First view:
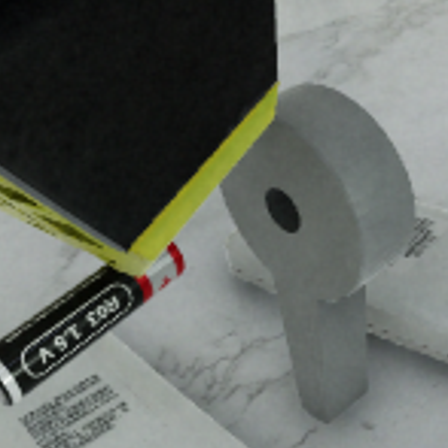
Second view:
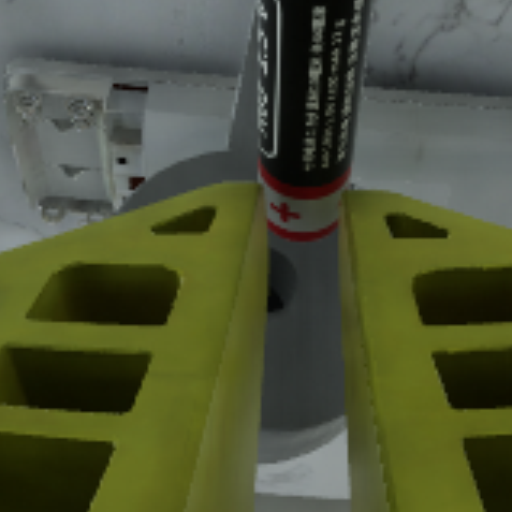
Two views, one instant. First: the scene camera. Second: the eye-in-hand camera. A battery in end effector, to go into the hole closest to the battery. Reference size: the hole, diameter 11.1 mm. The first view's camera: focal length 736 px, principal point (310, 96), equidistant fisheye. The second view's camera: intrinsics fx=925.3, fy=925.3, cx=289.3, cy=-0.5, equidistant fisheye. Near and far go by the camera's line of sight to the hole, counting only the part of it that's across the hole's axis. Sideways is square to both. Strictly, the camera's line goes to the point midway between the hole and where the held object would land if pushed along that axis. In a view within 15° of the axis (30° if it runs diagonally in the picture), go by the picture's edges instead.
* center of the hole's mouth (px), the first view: (282, 210)
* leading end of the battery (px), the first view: (171, 249)
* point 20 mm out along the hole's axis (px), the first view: (210, 254)
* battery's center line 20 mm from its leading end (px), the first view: (95, 306)
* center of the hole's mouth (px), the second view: (260, 278)
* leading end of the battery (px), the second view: (301, 211)
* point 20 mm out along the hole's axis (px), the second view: (288, 206)
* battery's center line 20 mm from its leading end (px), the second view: (308, 102)
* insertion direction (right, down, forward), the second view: [-0.20, 0.70, 0.69]
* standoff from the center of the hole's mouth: 28.4 mm
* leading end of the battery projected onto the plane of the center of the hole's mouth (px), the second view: (258, 315)
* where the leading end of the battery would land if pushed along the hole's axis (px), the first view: (278, 187)
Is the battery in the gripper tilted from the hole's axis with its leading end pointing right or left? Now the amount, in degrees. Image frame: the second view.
10° right
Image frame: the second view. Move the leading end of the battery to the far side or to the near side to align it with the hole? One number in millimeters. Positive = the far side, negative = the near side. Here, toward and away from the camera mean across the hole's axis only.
+5.8
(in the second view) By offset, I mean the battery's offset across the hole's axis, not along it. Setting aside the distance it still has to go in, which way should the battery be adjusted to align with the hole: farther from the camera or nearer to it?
Farther
